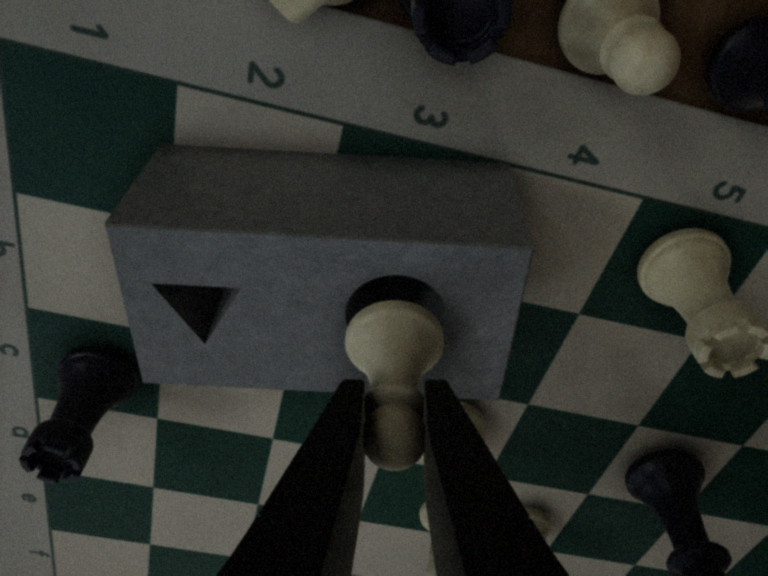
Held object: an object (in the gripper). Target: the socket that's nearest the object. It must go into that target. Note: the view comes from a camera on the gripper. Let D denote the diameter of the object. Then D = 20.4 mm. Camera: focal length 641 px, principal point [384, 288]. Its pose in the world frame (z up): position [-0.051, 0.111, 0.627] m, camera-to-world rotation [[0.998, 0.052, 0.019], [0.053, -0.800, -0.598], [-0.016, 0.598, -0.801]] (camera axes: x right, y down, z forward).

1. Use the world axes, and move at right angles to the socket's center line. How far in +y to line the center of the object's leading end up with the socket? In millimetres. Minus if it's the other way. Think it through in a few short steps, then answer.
Move right ≈ 0.2 mm, along [1.00, 0.06, 0.00]
Move away from the camera ≈ -2.5 mm, along [0.06, -1.00, 0.00]
y: 0.2 × 0.06 + -2.5 × -1.0 = 2.5 mm
Answer: 2.5

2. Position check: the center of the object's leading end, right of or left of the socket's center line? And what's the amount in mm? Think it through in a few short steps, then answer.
Leading end at [394, 335], socket at [395, 316]
Gap along the axis ≈ 3.2 mm
Pushed straight in, it lands at [394, 325]
Its miss has a component of 0.9 px left
Scale that way ≈ 4.69 px/mm
Offset = 0.9 / 4.69 = 0.2 mm
Answer: left, 0.2 mm

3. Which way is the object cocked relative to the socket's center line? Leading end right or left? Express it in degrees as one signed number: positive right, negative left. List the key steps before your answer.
Leading end at [394, 335]
30 mm back along its center line: [394, 452]
If it were straight, that would be at [393, 449]
The difference has a component of 0.5 px right
At about 5.77 px/mm, that's 0.5 / 5.77 = 0.1 mm
Its tail end leans asin(0.1 / 30) = 0° that way
Answer: 0

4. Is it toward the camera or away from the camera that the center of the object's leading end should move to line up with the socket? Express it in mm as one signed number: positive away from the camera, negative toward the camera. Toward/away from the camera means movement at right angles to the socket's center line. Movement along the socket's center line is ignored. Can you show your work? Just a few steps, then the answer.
Leading end at [394, 335], socket at [395, 316]
Gap along the axis ≈ 3.2 mm
Pushed straight in, it lands at [394, 325]
Its miss has a component of 9.2 px away from the camera
Scale that way ≈ 3.61 px/mm
Offset = 9.2 / 3.61 = 2.5 mm
Answer: -2.5

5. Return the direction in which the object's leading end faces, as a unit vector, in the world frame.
[0.00, 0.03, -1.00]

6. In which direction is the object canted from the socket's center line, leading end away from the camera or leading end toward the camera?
toward

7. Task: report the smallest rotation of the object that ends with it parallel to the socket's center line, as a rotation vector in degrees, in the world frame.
[-2, 0, 0]
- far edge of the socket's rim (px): [395, 353]
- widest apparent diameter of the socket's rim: 101 px
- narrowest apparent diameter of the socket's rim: 78 px
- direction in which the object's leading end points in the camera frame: [0.01, -0.62, 0.78]
